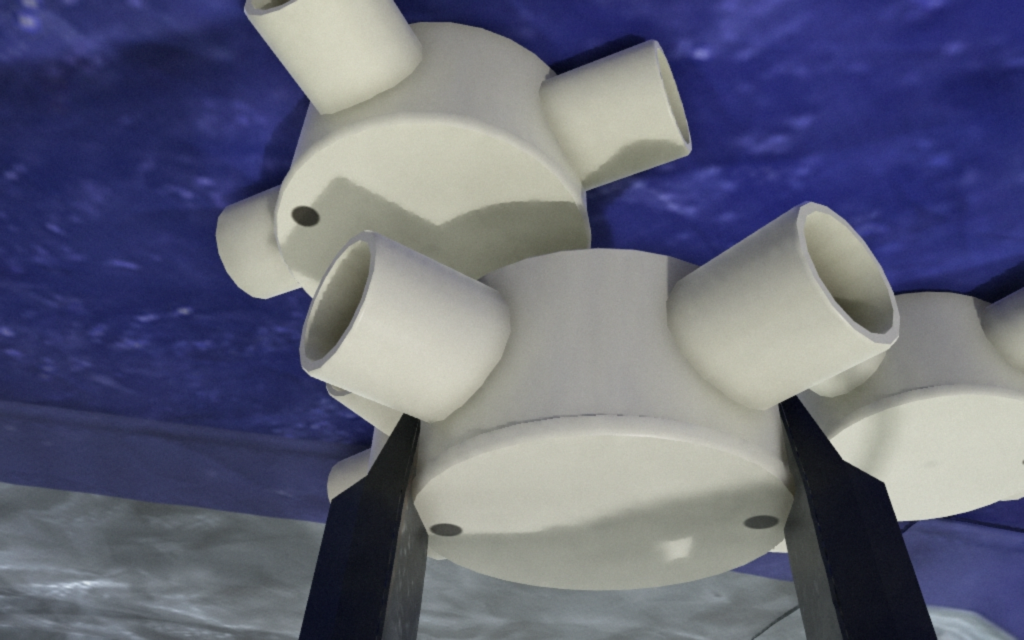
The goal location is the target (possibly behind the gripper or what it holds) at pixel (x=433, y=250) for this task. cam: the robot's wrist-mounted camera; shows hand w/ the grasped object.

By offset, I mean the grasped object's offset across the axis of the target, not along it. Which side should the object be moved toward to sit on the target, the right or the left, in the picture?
left
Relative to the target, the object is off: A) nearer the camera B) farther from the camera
B
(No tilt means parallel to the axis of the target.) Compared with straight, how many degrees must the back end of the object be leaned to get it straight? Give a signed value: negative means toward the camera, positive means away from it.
-5.0°
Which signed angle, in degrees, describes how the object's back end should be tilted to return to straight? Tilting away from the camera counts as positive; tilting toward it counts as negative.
-5.0°
